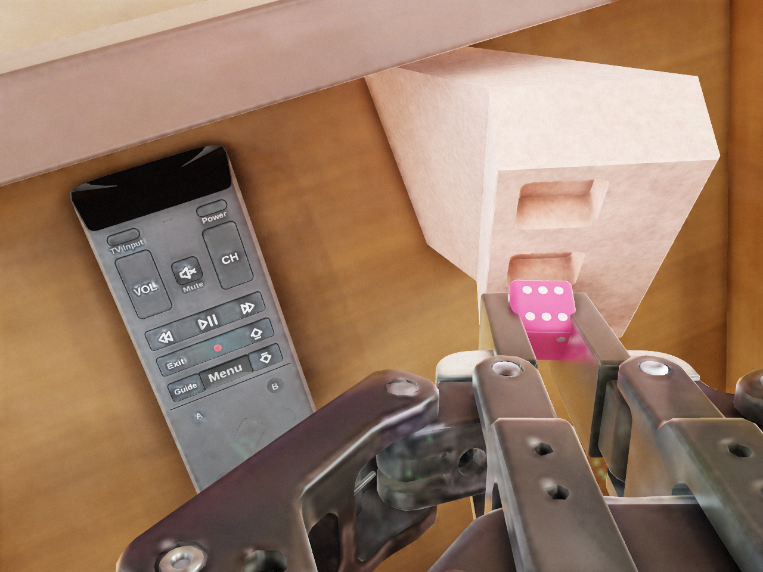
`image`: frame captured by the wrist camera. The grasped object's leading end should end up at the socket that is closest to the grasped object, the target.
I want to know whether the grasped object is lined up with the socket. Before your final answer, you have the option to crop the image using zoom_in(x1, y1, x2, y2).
zoom_in(450, 200, 640, 390)
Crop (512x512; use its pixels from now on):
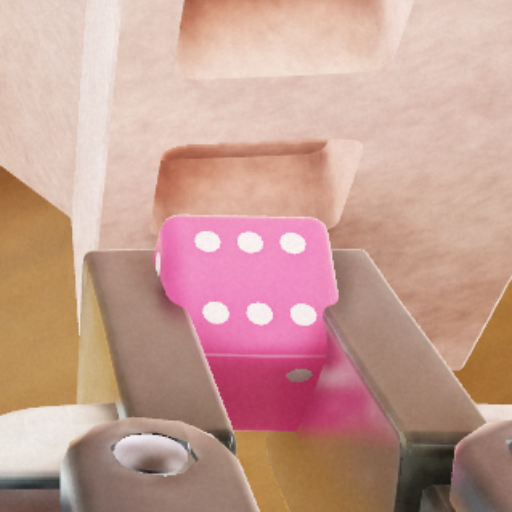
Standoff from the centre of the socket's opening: 8.0 mm
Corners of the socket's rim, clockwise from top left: [162, 145], [367, 137], [335, 232], [148, 238]
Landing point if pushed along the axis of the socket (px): [220, 174]
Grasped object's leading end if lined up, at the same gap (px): [261, 270]
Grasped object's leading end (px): [229, 255]
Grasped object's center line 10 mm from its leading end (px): [242, 353]
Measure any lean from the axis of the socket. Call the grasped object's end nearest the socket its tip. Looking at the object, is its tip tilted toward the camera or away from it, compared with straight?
away
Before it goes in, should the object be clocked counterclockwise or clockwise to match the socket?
counterclockwise
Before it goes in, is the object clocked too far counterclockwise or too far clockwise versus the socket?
clockwise
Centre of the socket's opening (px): [252, 190]
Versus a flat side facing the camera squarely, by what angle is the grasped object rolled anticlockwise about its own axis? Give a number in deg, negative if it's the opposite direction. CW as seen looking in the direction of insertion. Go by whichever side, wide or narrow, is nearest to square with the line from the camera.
-15
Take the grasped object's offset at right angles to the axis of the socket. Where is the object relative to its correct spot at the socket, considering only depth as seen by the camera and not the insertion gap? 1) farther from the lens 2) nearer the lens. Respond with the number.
2
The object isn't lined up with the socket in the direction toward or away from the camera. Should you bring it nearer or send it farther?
Farther
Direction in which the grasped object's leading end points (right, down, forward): [0.02, -0.81, 0.58]
